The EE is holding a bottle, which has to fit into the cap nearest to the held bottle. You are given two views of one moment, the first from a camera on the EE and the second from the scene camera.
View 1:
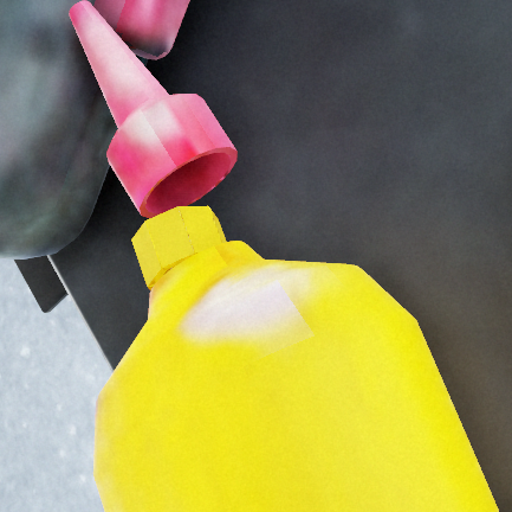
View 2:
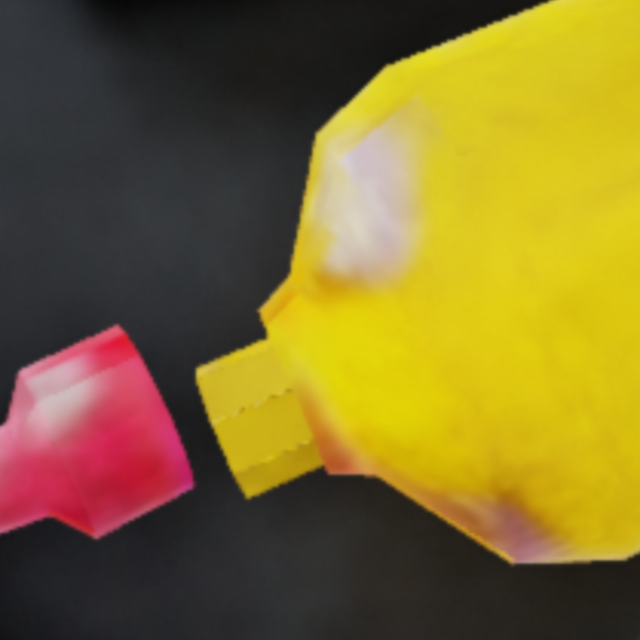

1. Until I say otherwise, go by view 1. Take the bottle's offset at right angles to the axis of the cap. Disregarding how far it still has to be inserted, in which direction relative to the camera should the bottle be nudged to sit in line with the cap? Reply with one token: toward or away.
toward

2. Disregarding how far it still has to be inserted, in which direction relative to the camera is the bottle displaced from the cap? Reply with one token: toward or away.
away

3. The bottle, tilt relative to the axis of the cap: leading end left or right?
right

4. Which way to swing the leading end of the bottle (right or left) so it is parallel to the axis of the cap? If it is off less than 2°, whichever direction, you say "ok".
left

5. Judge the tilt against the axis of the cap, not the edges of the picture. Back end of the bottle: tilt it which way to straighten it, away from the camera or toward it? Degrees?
Away from the camera, 10°

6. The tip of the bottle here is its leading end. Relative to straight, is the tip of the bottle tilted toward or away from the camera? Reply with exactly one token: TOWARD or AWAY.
AWAY
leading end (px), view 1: (175, 229)
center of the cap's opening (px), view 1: (188, 182)
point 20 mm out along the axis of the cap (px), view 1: (248, 281)
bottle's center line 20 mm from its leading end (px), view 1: (212, 333)
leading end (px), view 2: (221, 432)
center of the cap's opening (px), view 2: (152, 407)
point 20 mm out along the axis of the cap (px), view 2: (311, 333)
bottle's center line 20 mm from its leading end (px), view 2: (388, 359)
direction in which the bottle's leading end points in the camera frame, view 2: [-0.91, 0.38, -0.13]
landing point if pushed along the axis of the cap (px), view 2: (176, 454)
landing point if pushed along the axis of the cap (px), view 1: (159, 203)

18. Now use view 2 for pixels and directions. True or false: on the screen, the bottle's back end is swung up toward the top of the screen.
False

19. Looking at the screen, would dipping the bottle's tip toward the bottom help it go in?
Yes
